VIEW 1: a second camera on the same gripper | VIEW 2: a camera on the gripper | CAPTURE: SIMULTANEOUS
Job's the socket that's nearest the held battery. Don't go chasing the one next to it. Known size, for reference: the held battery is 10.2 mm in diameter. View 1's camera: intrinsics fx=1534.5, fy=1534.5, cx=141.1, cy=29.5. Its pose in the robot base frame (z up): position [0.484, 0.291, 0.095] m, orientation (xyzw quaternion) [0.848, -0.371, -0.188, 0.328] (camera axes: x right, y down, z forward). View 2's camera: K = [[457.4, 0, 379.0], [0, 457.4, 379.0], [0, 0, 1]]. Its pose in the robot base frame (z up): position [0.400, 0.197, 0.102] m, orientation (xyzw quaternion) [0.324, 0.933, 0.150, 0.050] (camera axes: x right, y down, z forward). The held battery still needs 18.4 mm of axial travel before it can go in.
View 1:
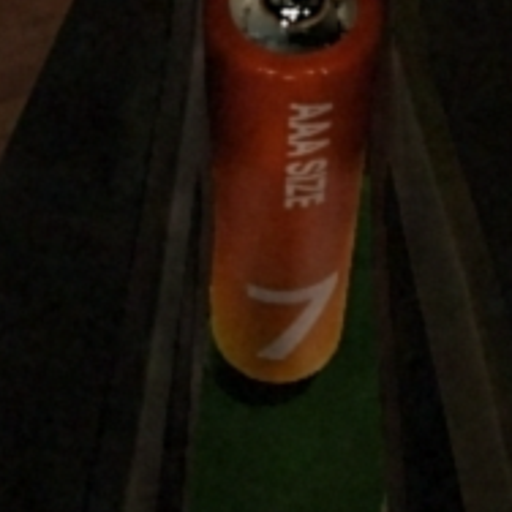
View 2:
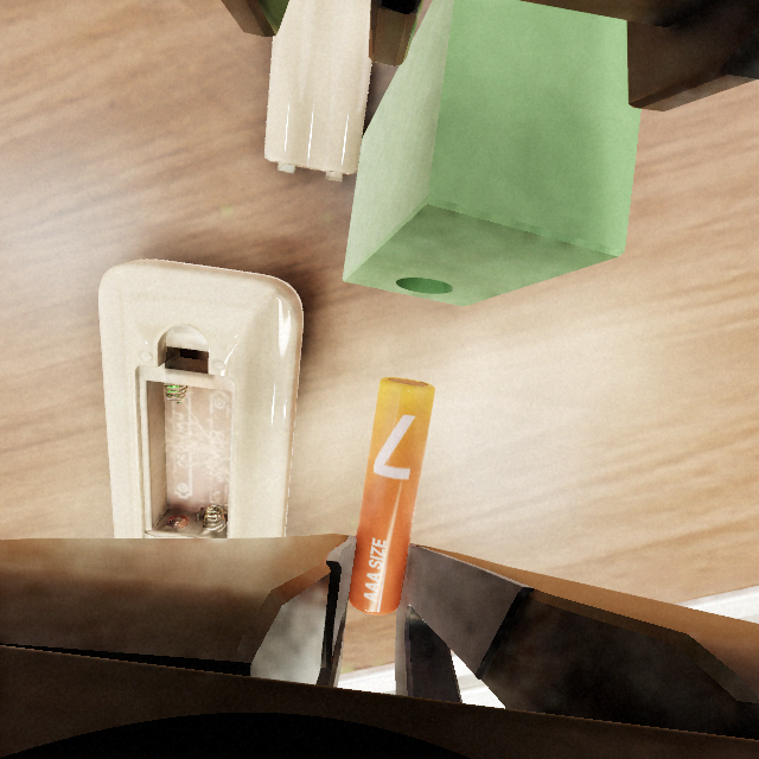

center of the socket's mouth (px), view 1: (262, 345)
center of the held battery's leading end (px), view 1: (276, 324)
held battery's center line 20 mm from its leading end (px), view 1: (283, 199)
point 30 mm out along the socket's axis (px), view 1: (265, 244)
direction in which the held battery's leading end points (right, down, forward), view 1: [0.05, 0.58, 0.81]
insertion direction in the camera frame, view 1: [0.06, 0.43, 0.90]
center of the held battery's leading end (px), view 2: (408, 381)
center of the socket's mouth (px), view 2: (424, 286)
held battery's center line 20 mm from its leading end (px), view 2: (391, 487)
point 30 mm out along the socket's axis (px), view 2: (403, 445)
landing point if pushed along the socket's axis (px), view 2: (421, 281)
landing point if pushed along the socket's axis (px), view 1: (273, 377)
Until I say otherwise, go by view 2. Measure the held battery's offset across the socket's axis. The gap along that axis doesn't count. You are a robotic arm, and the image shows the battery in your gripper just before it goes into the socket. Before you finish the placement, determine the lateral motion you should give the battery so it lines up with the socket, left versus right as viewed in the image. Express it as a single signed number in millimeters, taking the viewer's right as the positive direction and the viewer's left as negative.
+1 mm
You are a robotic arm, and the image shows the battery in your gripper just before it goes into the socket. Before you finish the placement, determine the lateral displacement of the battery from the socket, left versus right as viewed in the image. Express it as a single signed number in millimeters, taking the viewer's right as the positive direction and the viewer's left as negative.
-1 mm
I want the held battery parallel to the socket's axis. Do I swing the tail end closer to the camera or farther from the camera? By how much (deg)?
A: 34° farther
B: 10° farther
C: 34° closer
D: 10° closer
D
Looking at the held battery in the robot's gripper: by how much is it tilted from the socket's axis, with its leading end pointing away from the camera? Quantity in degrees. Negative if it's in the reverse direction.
-10
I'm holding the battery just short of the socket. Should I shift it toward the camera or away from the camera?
I should shift it away from the camera.
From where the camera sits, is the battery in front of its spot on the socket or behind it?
in front
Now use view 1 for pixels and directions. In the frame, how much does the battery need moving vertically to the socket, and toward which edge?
3 mm, toward the top edge
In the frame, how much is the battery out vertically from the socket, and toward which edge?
3 mm, toward the bottom edge
